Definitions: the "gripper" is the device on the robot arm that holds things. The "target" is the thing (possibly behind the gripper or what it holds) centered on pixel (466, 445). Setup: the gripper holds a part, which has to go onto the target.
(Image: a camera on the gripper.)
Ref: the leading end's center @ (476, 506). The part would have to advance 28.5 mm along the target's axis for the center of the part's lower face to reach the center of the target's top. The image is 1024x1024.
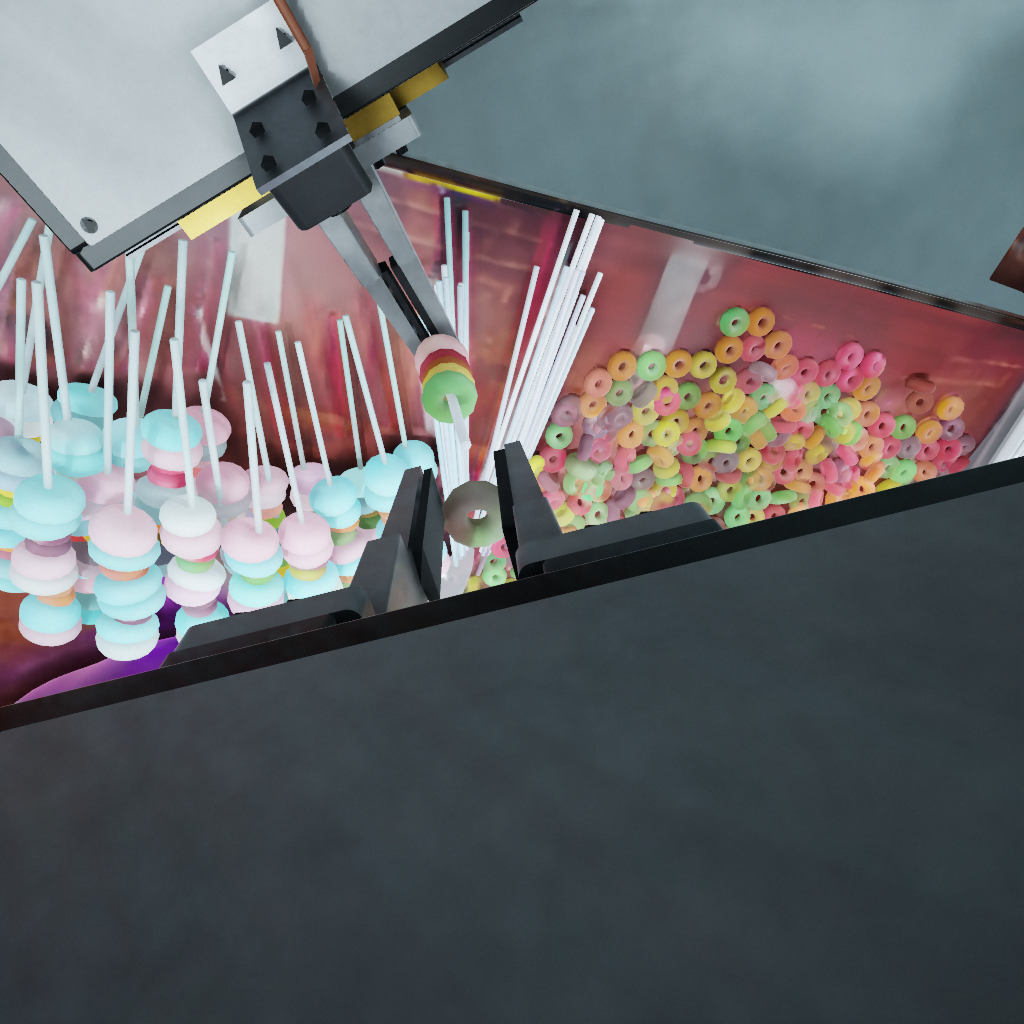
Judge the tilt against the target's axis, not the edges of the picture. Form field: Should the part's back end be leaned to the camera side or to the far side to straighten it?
The back end should be leaned 3° to the far side.

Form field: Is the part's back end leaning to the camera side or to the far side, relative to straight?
The back end leans 3° to the camera side.

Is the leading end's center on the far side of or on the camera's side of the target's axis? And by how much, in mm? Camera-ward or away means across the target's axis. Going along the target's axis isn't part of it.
Far side, 1.2 mm

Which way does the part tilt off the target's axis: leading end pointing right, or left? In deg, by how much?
Right, 6 degrees

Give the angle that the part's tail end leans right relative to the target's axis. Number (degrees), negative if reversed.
-6
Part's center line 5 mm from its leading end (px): (477, 516)
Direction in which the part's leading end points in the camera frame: [-0.10, -0.55, 0.83]
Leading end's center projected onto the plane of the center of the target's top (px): (460, 451)
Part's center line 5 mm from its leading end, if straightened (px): (480, 517)
